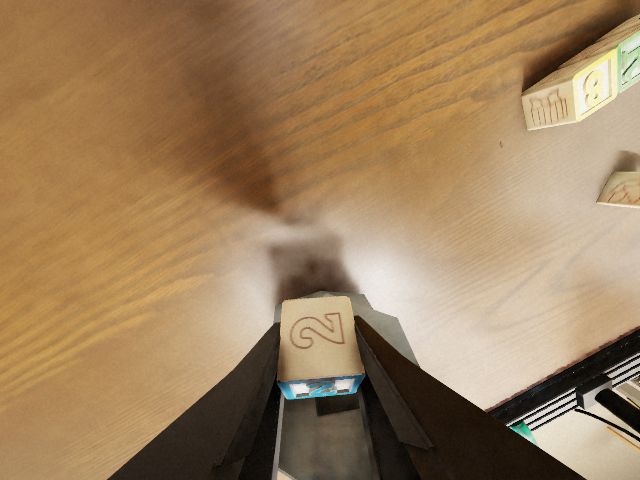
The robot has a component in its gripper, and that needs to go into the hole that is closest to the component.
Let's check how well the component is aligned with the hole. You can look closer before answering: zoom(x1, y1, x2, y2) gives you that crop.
zoom(230, 280, 430, 480)
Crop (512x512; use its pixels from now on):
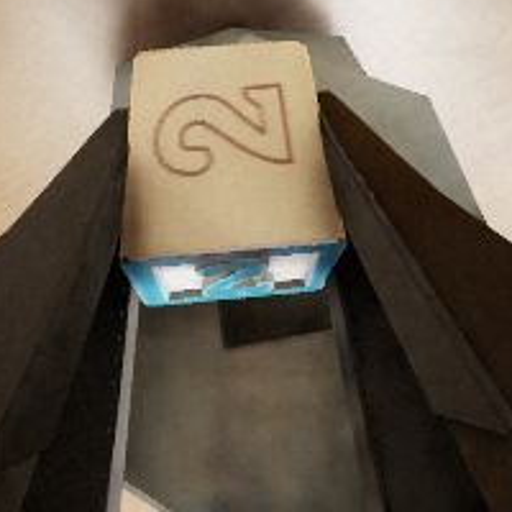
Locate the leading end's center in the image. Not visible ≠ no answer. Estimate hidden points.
(228, 199)
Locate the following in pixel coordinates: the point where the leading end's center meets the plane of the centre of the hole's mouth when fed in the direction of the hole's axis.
(227, 223)
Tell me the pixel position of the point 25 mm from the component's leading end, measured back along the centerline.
(226, 146)
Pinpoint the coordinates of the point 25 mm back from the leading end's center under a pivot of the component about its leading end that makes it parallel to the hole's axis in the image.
(229, 144)
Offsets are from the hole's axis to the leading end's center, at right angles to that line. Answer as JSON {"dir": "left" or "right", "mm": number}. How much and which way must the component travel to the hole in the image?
{"dir": "right", "mm": 12.6}
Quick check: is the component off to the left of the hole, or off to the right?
It's off to the left.
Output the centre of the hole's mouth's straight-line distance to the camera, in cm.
12.6 cm
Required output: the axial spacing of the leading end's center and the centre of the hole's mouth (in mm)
14.4 mm
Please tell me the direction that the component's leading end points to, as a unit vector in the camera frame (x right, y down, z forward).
[0.00, 0.74, 0.68]
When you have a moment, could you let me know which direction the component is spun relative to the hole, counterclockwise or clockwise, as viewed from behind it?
Clockwise
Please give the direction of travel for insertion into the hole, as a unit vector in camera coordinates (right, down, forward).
[-0.01, 0.74, 0.67]
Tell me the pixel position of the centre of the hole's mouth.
(288, 235)
